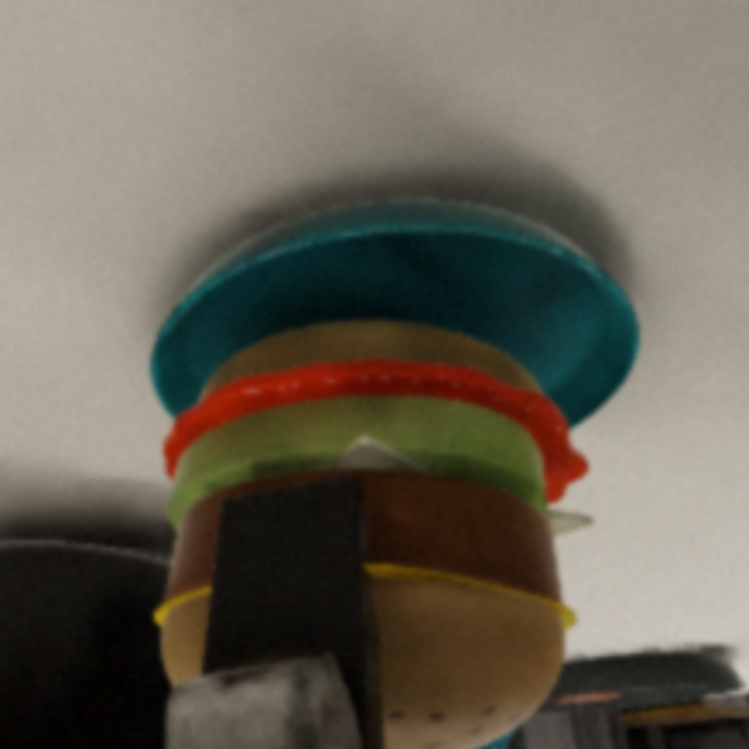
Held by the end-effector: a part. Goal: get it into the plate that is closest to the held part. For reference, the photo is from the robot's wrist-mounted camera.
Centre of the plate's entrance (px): (397, 391)
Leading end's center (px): (377, 417)
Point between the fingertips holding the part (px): (362, 548)
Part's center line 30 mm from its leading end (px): (373, 559)
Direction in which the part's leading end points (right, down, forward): [0.02, -0.84, 0.54]
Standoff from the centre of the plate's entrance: 5.4 mm
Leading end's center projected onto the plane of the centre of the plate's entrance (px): (376, 395)
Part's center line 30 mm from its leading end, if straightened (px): (387, 560)
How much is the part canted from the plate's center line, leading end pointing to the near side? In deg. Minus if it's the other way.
-2.4
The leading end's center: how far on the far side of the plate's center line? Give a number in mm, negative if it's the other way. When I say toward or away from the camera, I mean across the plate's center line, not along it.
1.0
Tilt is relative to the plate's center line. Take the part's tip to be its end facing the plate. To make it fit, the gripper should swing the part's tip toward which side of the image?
Left
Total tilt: 5.6 degrees
